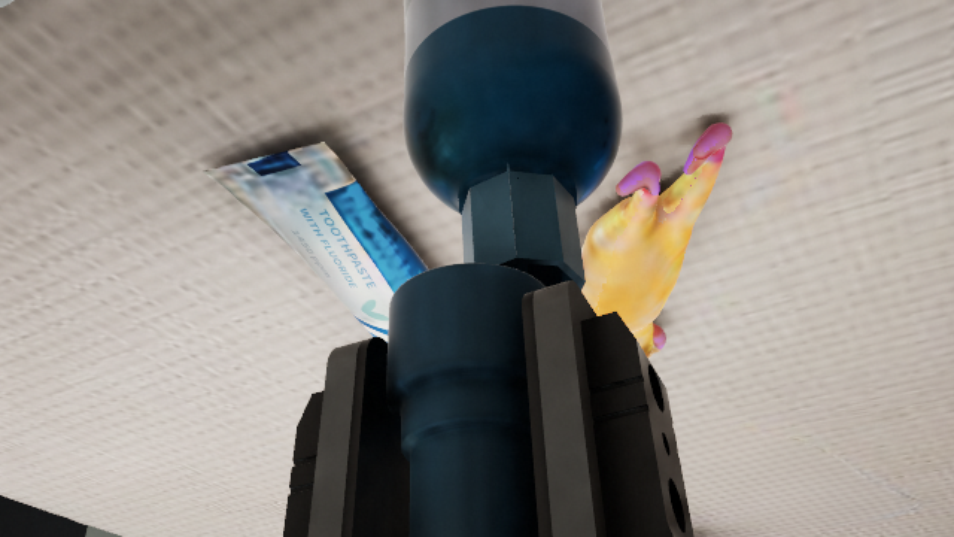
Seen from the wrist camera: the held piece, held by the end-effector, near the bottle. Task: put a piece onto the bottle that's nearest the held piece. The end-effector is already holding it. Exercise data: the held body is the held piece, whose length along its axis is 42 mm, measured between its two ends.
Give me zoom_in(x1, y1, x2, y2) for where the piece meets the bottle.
zoom_in(350, 117, 770, 537)
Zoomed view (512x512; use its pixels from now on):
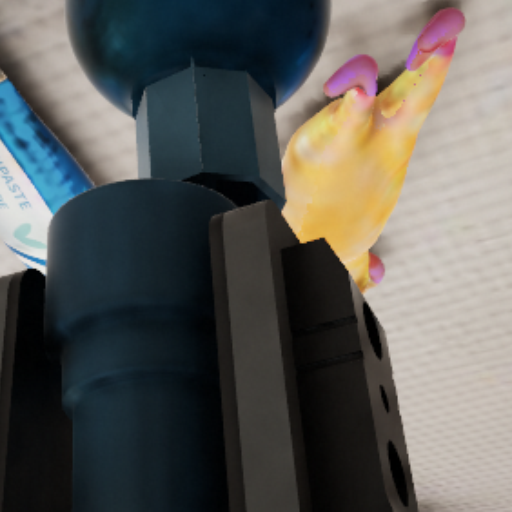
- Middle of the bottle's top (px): (212, 212)
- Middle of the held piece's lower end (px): (147, 228)
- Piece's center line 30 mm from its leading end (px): (161, 461)
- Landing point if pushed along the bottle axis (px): (146, 202)
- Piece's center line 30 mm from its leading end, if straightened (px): (156, 462)
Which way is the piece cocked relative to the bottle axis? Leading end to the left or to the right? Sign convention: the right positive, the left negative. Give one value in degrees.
-1
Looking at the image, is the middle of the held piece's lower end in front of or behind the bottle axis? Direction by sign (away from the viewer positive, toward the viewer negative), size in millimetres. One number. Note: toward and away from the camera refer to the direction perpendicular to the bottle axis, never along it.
-3
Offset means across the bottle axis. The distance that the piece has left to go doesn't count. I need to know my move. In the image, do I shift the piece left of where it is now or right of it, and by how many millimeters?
Right of it, 8 mm
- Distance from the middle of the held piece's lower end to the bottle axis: 9 mm
